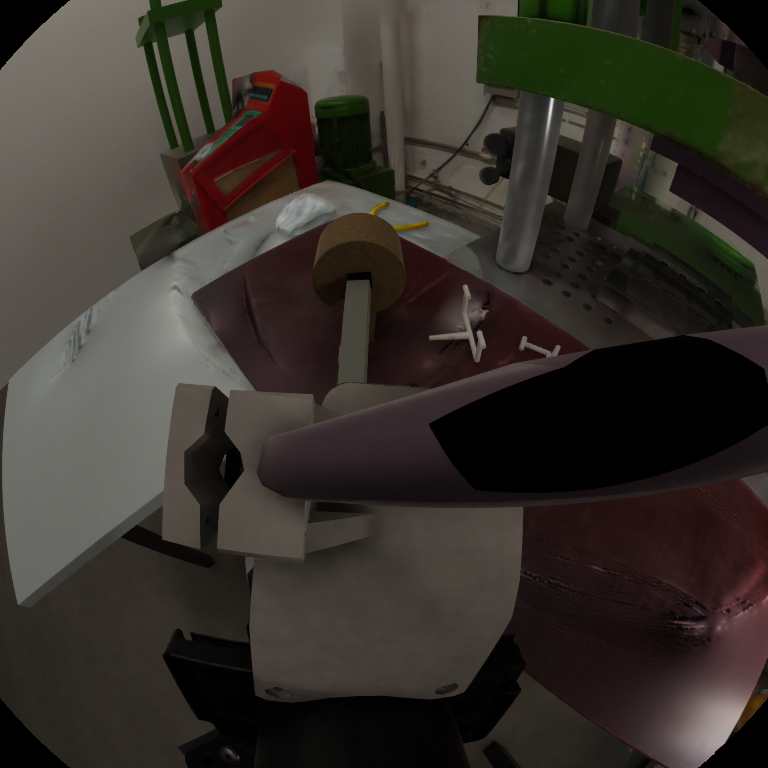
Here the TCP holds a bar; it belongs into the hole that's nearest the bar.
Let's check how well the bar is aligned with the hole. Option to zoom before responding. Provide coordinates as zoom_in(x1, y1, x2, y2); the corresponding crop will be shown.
zoom_in(310, 250, 410, 350)
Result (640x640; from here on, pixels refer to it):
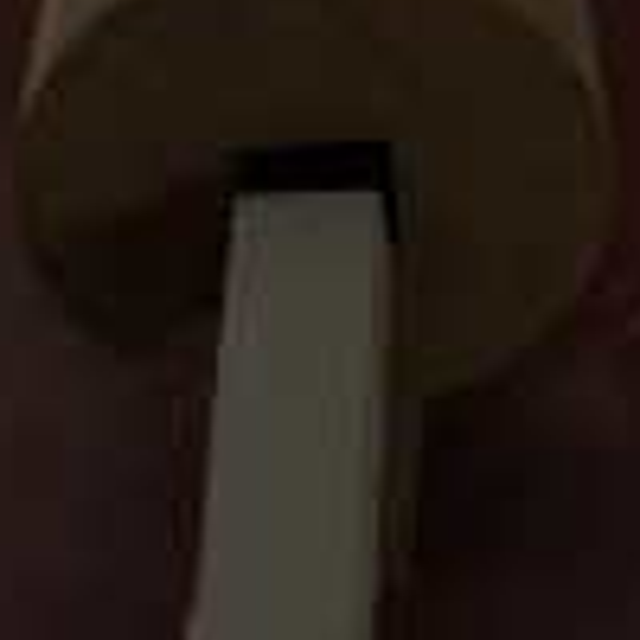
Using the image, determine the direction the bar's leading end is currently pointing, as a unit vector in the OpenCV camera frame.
[0.02, -0.93, 0.38]
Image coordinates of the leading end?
(314, 226)
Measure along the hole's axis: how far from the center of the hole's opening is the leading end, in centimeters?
0.53 cm
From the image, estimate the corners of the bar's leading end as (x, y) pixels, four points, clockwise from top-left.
(233, 193), (380, 187), (392, 259), (251, 264)
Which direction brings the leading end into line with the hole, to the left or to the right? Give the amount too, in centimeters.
left, 0.02 cm
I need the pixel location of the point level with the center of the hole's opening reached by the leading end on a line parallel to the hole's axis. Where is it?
(314, 196)
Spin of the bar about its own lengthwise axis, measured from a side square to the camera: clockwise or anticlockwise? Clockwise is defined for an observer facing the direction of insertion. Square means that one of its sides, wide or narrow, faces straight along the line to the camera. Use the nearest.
anticlockwise
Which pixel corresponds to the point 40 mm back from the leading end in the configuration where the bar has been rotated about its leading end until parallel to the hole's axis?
(311, 491)
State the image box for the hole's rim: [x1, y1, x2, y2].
[223, 137, 399, 257]
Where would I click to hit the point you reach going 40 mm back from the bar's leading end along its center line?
(290, 558)
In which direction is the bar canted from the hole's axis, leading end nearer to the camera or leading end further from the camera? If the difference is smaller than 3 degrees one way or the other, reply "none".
nearer
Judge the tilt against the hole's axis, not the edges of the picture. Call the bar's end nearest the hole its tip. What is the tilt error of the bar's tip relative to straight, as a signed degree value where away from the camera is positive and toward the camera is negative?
-14°
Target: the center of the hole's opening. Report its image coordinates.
(312, 198)
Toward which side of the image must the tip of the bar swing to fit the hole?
Left
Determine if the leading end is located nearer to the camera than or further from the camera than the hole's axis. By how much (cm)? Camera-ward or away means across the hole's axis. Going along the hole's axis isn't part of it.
nearer, 0.02 cm
